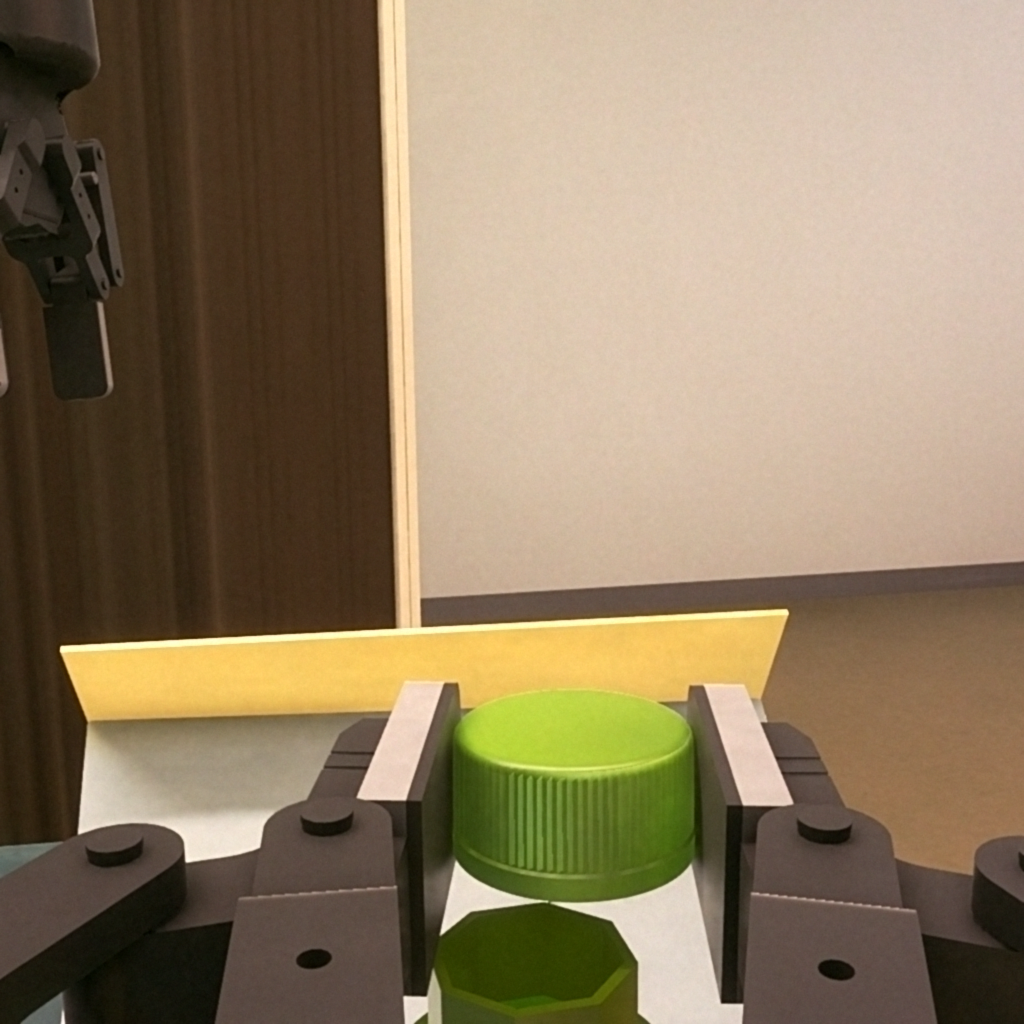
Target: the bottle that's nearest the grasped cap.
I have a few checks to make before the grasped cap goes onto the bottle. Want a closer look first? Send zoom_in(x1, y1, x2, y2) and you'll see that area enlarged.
zoom_in(250, 484, 790, 1024)
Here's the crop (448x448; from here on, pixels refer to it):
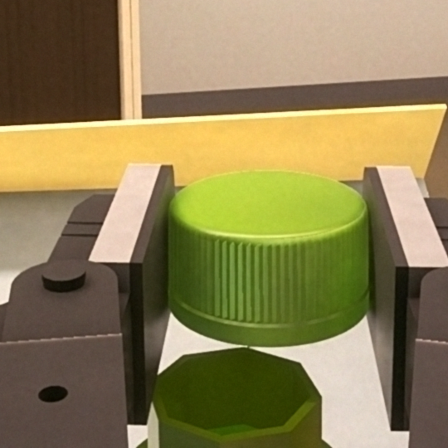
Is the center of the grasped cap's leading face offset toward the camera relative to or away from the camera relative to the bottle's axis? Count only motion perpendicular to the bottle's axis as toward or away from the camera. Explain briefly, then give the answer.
Lower end at [268, 299], bottle at [233, 390]
Gap along the axis ≈ 7.9 mm
Pushed straight on, it lands at [268, 347]
Its miss has a component of 42.9 px away from the camera
Scale that way ≈ 3.53 px/mm
Offset = 42.9 / 3.53 = 12.2 mm
So: Away
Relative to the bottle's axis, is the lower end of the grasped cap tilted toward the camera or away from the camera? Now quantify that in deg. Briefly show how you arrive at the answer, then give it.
If it were straight, the grasped cap would be seen about 64° from end-on
It's seen about 65° from end-on
Its rear end leans 65 - 64 = 1° away from the camera, so its lower end points toward the camera
So: Toward, 1 degree
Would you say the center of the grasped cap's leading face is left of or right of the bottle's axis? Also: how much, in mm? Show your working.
Lower end at [268, 299], bottle at [233, 390]
Gap along the axis ≈ 7.9 mm
Pushed straight on, it lands at [268, 347]
Its miss has a component of 35.3 px right
Scale that way ≈ 6.82 px/mm
Offset = 35.3 / 6.82 = 5.2 mm
So: Right, 5.2 mm
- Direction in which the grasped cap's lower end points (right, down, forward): [0.01, 0.98, 0.18]
